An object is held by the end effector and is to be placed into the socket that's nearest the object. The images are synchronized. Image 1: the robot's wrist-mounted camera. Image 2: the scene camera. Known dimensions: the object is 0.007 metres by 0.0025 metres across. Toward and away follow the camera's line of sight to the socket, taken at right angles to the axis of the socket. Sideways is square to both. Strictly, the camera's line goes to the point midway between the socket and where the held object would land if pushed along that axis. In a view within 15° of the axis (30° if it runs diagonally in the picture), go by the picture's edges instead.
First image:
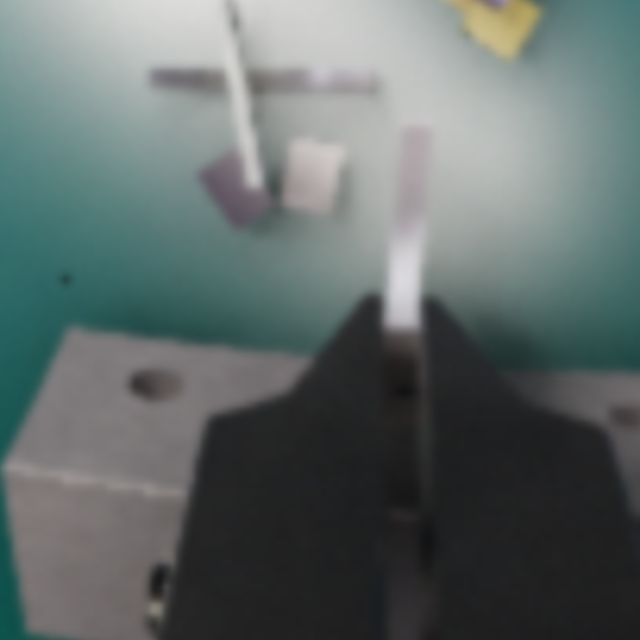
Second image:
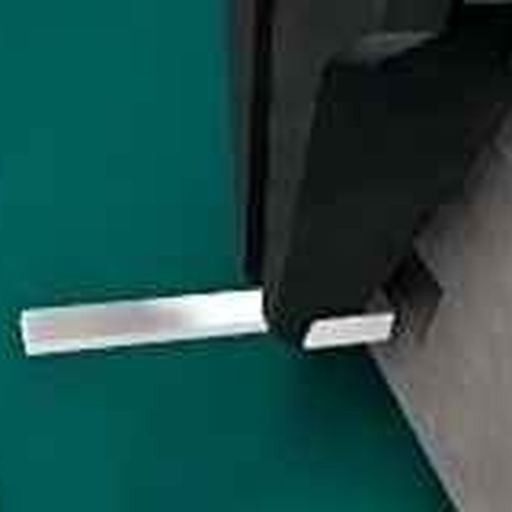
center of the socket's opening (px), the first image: (394, 408)
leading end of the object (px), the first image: (396, 380)
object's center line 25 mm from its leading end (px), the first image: (415, 155)
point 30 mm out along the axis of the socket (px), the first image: (418, 141)
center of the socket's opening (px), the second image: (401, 272)
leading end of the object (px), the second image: (371, 292)
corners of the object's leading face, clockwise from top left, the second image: (355, 248), (395, 313), (387, 339), (348, 273)
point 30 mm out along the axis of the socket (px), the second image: (38, 284)
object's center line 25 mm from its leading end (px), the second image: (67, 320)
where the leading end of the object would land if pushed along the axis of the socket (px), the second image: (394, 291)
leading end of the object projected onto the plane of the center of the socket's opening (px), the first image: (394, 397)

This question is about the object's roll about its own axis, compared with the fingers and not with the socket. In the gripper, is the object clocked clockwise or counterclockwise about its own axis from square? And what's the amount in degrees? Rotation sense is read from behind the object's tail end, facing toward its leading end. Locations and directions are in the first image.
counterclockwise, 0.2°

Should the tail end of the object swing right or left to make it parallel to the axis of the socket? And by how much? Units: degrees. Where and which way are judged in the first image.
right, 0.4°

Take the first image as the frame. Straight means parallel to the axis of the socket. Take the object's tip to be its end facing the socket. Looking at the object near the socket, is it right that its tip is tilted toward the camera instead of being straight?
Yes

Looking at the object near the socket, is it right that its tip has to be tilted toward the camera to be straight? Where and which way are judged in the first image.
No

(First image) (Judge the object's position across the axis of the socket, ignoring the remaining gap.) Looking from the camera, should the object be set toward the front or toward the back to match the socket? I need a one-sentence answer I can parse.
It should be set toward the front.

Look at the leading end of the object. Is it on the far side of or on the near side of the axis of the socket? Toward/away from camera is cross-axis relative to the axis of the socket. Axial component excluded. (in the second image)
far side

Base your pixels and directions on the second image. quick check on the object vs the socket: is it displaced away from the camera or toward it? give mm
away from the camera, 1.4 mm
